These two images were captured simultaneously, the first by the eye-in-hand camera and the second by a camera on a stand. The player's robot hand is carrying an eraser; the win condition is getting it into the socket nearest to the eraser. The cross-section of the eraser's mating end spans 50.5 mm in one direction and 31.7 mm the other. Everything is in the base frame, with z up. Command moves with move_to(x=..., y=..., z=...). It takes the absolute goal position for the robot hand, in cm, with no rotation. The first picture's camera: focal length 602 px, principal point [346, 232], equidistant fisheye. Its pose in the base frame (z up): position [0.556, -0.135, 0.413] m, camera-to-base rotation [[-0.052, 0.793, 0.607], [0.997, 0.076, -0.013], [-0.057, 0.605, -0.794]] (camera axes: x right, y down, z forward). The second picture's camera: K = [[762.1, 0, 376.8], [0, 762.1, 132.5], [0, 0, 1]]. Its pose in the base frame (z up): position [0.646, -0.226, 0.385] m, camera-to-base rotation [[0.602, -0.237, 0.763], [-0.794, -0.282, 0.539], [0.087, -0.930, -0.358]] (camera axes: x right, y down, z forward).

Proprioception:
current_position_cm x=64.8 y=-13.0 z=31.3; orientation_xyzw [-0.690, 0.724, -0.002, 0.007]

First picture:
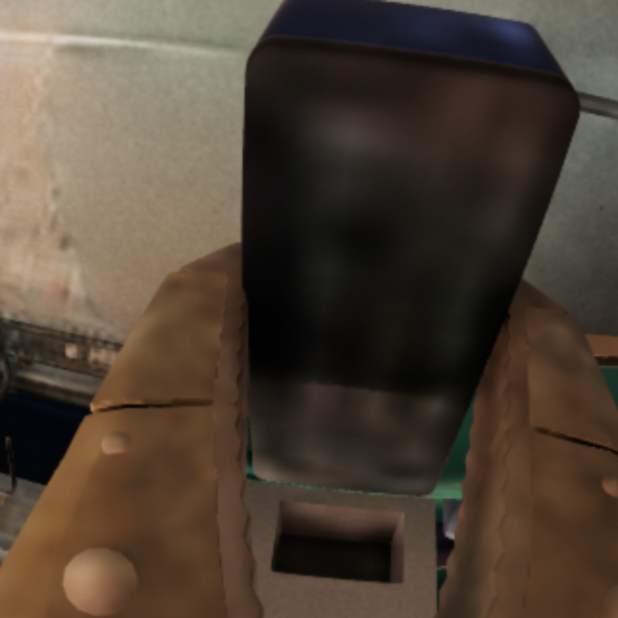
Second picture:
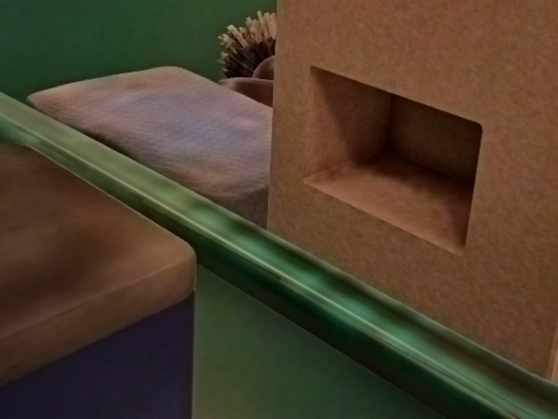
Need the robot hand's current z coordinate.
31.3
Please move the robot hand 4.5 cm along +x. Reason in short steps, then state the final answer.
Now at x=64.8 y=-13.0 z=31.3
Move by x=4.5 y=0.0 z=0.0
x: 64.8 + 4.5 = 69.3
y: -13.0 + 0.0 = -13.0
z: 31.3 + 0.0 = 31.3
=> move_to(x=69.3, y=-13.0, z=31.3)
